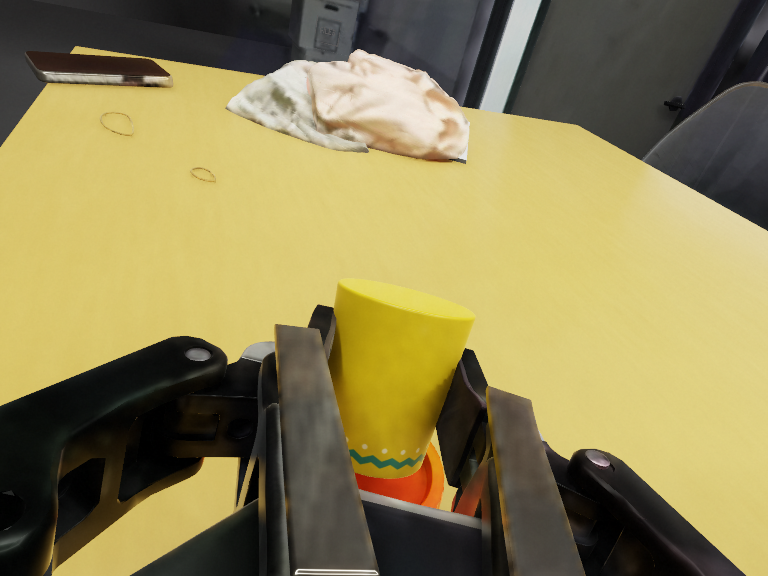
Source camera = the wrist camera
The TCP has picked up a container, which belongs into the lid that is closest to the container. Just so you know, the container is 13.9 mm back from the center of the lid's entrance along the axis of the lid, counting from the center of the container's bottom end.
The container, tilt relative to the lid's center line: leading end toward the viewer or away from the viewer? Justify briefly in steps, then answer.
If it were straight, the container would be seen about 39° from end-on
It's seen about 64° from end-on
Its tail end leans 64 - 39 = 25° away from the viewer, so its leading end points toward the viewer
Answer: Toward
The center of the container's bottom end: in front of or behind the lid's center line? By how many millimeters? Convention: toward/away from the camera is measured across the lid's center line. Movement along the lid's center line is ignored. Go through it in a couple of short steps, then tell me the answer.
Leading end at [367, 447], lid at [375, 463]
Gap along the axis ≈ 13.9 mm
Pushed straight in, it lands at [359, 474]
Its miss has a component of 16.3 px toward the viewer
Scale that way ≈ 2.57 px/mm
Offset = 16.3 / 2.57 = 6.3 mm
Answer: 6.3 mm in front
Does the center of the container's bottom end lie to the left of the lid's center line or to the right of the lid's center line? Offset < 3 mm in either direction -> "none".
Left
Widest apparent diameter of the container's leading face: 112 px
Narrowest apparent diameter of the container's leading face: 51 px
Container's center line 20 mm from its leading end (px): [383, 387]
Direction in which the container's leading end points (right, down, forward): [-0.24, 0.96, 0.13]
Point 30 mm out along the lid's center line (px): [396, 402]
